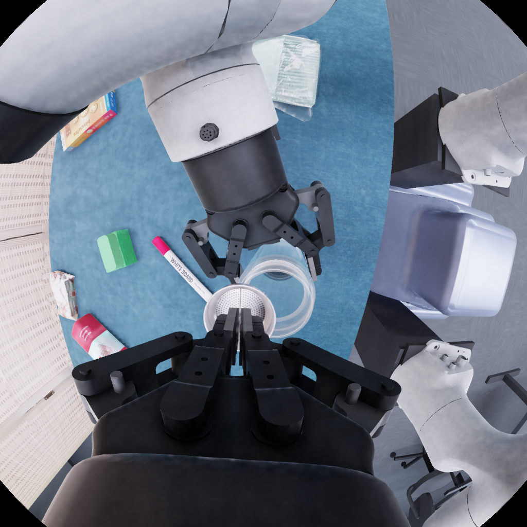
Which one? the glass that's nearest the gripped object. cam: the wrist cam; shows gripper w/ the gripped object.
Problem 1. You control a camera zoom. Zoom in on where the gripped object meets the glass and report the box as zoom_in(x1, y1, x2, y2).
zoom_in(140, 210, 330, 400)
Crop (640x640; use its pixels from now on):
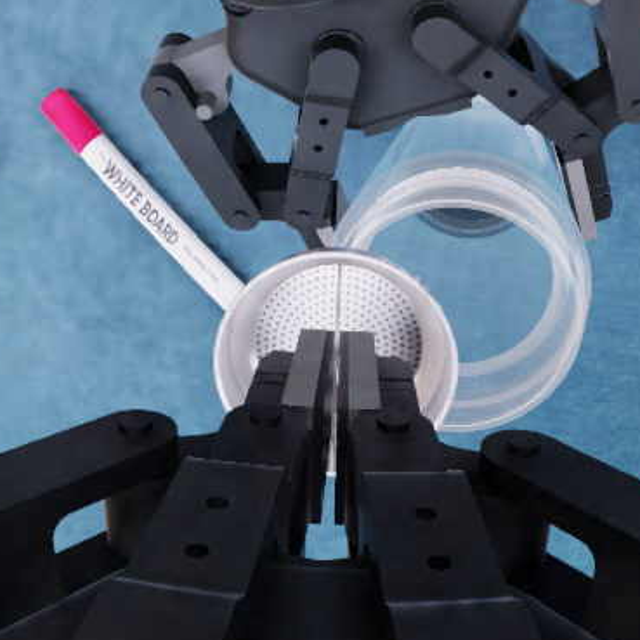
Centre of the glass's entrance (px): [453, 321]
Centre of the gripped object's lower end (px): [338, 345]
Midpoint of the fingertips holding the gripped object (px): [335, 389]
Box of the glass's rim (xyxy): [336, 209, 570, 422]
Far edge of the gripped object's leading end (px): [318, 426]
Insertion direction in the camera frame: [0.09, -0.23, 0.97]
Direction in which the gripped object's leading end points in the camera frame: [-0.05, -0.16, 0.99]
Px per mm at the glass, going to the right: 4.3
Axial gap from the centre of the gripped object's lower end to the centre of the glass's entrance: 0.0129 m
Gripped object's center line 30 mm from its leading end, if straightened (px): [309, 411]
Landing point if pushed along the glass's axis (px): [348, 323]
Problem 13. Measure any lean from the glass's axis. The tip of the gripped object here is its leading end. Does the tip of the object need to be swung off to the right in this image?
Yes.
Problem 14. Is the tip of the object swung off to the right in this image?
No.
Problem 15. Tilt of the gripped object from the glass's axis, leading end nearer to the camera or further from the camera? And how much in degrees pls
Further, 6 degrees
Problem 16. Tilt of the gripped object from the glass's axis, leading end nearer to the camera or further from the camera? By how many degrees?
Further, 6 degrees
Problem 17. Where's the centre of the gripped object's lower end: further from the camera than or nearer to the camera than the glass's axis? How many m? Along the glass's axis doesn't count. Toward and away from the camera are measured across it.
Further, 0.0078 m
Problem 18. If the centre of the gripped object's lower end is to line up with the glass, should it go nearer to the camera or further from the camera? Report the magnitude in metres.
Nearer, 0.0078 m
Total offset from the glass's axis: 0.0252 m
